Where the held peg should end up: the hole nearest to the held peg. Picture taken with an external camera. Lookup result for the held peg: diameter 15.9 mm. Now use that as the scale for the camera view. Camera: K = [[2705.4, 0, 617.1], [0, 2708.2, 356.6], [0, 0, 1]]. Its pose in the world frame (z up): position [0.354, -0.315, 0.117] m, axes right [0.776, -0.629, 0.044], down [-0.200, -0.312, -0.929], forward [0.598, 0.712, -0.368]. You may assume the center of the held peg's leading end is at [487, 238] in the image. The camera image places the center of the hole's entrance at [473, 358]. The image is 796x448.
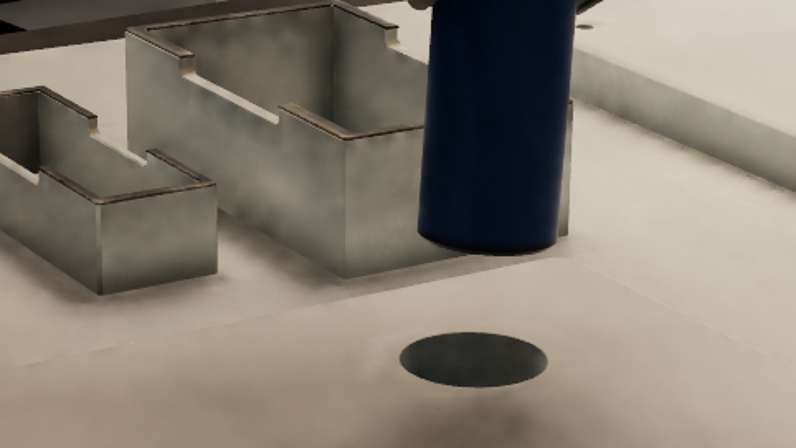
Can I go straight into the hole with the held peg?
No. Swing the held peg's tail end 3 degrees left and 5 degrees toward the camera, pivoting on its lower end. Shift the held peg 1.1 mm left and 5.1 mm away from the camera. Then guide it straight in.
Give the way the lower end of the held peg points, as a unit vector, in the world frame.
[-0.09, -0.04, -1.00]
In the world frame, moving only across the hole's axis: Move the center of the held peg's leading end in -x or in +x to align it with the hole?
+x
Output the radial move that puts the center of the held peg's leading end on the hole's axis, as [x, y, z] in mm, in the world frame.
[2.1, 4.8, 0.0]
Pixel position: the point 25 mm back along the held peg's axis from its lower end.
[503, 19]
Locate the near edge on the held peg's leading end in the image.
[486, 256]
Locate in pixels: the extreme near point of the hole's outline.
[472, 386]
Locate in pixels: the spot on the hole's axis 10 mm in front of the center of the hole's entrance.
[475, 278]
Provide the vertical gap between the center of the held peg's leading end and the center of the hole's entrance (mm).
16.6 mm
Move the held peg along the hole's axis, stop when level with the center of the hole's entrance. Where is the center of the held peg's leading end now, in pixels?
[483, 375]
